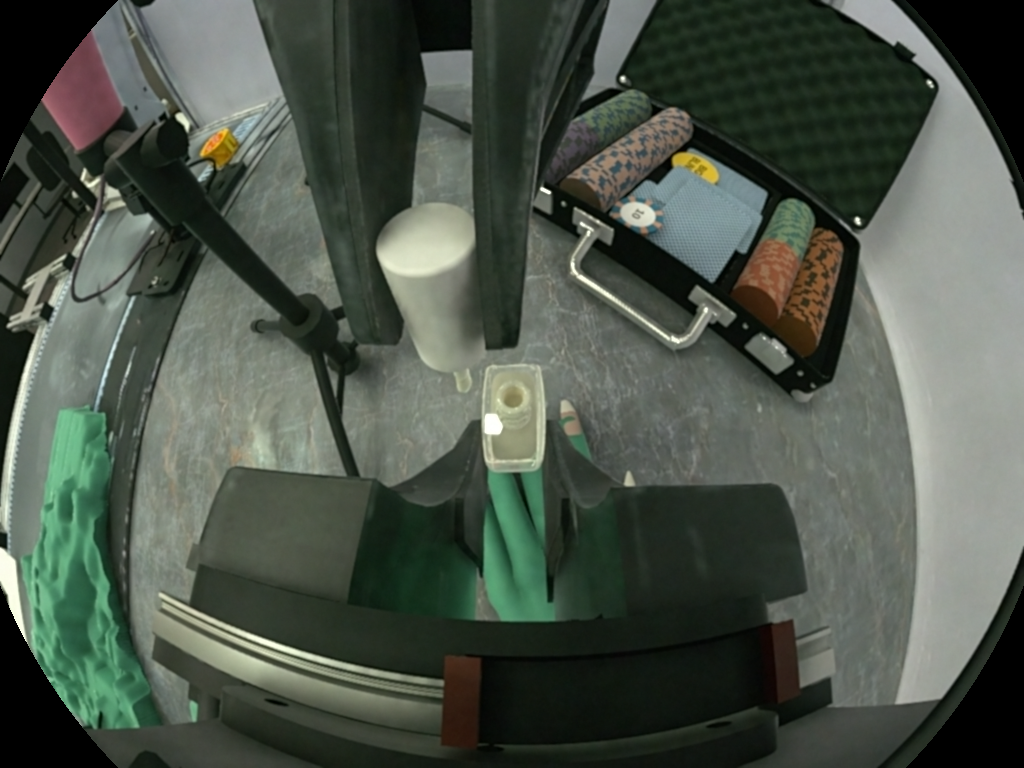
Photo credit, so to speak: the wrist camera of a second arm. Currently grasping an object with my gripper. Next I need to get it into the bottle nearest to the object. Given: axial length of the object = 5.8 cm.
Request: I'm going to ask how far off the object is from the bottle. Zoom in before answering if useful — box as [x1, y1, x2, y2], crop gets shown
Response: [370, 290, 550, 470]
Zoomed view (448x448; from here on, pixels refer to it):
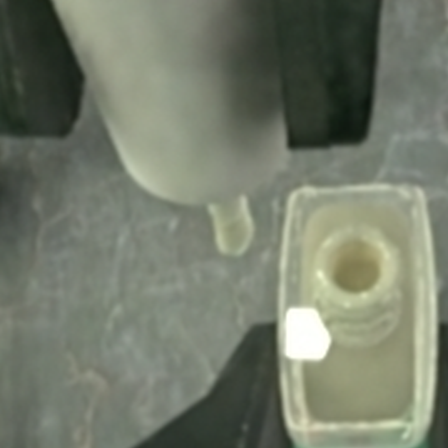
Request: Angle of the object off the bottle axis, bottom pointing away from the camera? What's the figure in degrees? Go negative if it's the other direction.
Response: -2.7
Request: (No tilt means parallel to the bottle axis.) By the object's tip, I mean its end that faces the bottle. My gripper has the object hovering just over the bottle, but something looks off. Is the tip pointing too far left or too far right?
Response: Too far left.
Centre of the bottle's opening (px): [356, 265]
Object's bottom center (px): [238, 245]
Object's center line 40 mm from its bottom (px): [183, 36]
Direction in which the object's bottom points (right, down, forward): [-0.01, 0.39, 0.92]
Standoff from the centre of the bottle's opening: 11.5 mm
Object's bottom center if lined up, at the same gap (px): [353, 233]
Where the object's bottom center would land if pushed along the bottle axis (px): [251, 276]
